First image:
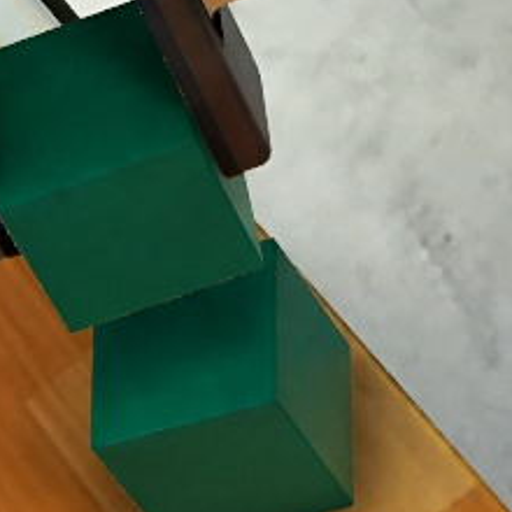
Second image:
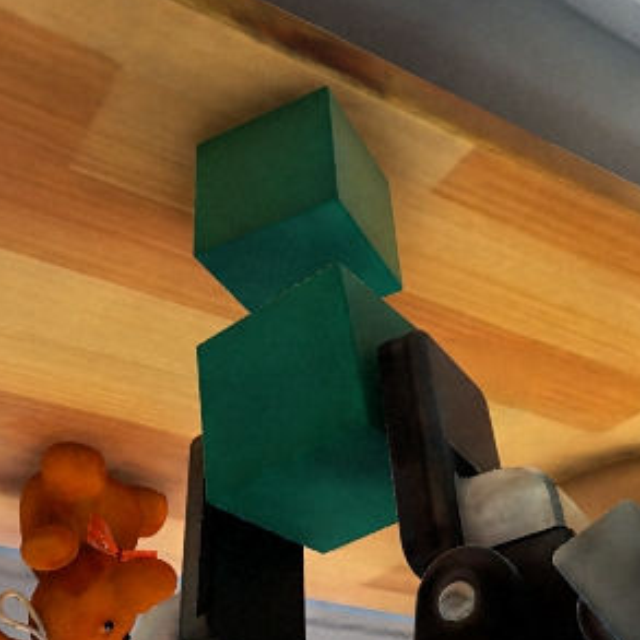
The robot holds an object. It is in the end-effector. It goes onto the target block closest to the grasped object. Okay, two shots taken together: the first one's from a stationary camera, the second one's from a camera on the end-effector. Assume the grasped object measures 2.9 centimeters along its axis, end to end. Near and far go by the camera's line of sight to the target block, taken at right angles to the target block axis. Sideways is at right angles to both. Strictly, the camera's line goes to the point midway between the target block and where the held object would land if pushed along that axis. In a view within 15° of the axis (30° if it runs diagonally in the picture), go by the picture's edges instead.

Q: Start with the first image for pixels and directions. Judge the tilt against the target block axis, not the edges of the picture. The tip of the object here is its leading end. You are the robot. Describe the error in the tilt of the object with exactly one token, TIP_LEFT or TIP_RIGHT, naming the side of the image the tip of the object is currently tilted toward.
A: TIP_LEFT

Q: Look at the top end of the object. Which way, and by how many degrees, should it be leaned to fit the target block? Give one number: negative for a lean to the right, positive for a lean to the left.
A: +5°

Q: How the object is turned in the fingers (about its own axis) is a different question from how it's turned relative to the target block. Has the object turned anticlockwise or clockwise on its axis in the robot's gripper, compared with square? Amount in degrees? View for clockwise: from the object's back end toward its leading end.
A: 1° anticlockwise

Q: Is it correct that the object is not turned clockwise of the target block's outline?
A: Yes

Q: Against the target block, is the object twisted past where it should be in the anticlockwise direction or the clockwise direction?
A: anticlockwise
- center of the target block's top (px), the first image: [181, 341]
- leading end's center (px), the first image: [152, 225]
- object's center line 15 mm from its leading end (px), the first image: [115, 160]
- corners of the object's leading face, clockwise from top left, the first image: [43, 184], [233, 117], [265, 268], [69, 336]
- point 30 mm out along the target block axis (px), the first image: [90, 221]
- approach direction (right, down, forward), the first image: [0.41, 0.57, 0.71]
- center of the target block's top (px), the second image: [301, 274]
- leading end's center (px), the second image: [317, 343]
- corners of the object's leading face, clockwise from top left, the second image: [194, 345], [336, 258], [435, 341], [301, 411]
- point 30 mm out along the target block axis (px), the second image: [309, 415]
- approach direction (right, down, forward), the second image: [-0.03, -0.84, 0.54]
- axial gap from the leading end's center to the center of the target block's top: 20 mm
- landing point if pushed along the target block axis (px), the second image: [311, 251]
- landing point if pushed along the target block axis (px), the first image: [211, 305]

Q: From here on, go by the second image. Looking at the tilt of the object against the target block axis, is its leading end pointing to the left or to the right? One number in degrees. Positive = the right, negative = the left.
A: -5

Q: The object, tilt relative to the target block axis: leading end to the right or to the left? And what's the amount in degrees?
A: 5° left
